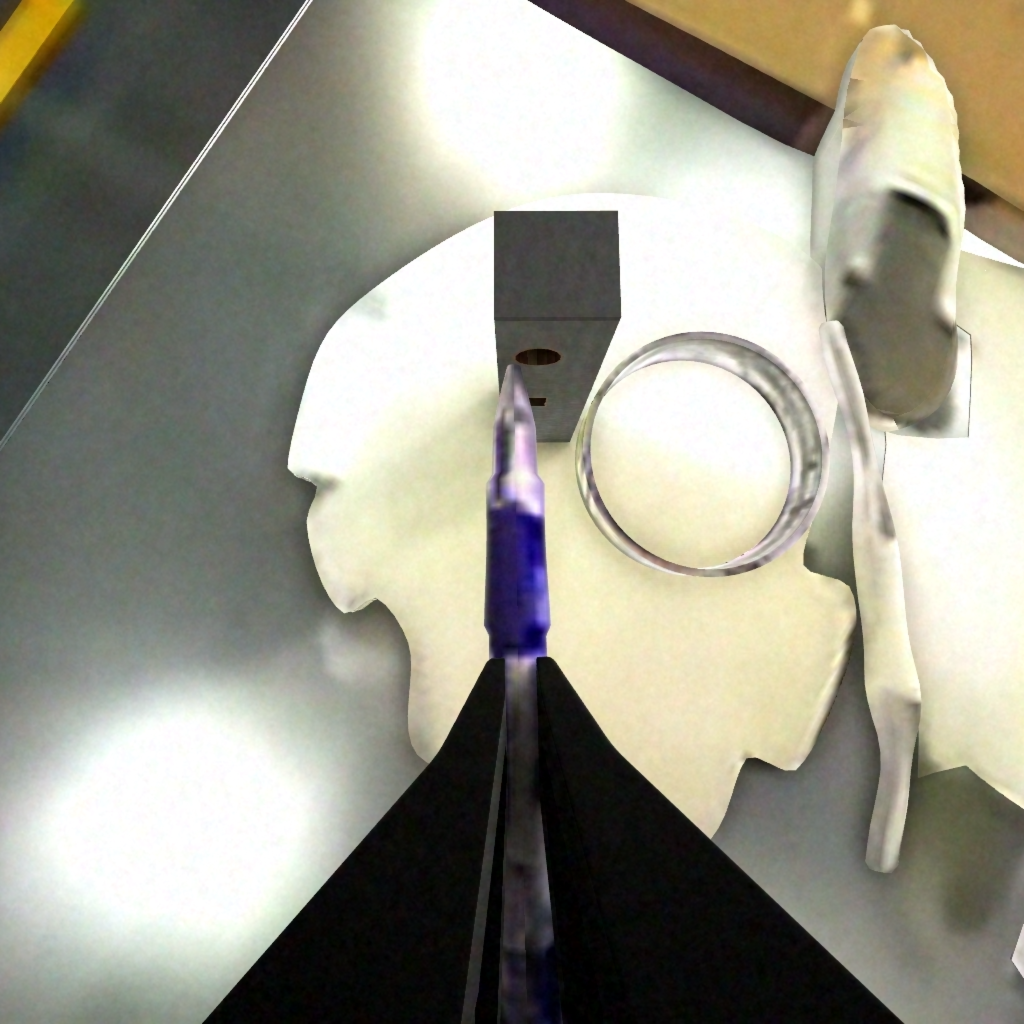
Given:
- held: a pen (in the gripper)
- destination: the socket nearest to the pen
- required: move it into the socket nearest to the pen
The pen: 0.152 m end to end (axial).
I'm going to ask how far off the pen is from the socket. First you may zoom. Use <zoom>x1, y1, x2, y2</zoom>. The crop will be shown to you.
<zoom>400, 300, 650, 550</zoom>
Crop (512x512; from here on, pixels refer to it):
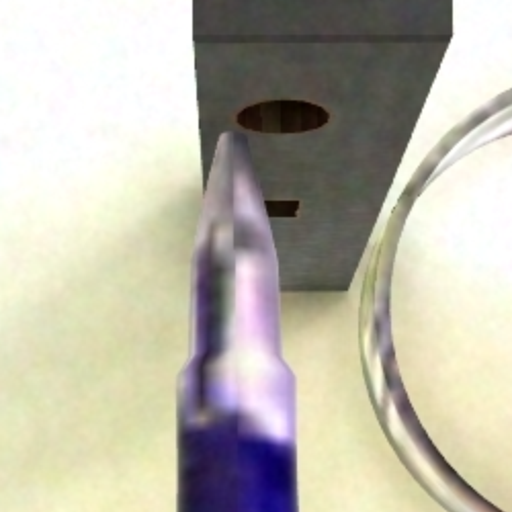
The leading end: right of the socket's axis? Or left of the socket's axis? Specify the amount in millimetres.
Left, 5.4 mm
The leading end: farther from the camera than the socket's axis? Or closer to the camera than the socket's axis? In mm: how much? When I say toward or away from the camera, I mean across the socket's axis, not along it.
Closer, 3.9 mm
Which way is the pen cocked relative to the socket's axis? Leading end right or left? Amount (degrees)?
Left, 1°
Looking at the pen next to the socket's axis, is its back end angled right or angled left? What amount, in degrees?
Right, 1°
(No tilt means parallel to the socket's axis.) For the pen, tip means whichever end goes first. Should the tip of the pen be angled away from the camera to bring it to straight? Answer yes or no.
no
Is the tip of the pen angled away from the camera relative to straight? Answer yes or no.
yes
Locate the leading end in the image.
(232, 136)
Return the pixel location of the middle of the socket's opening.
(282, 118)
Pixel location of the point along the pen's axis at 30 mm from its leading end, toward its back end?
(238, 415)
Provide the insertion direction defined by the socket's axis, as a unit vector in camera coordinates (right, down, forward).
[-0.01, -0.99, 0.13]
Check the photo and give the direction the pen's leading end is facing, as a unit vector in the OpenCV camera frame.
[-0.02, -0.98, 0.18]
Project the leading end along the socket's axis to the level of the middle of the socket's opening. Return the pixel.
(232, 104)
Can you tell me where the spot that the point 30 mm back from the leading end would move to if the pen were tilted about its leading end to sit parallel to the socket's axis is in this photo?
(234, 418)
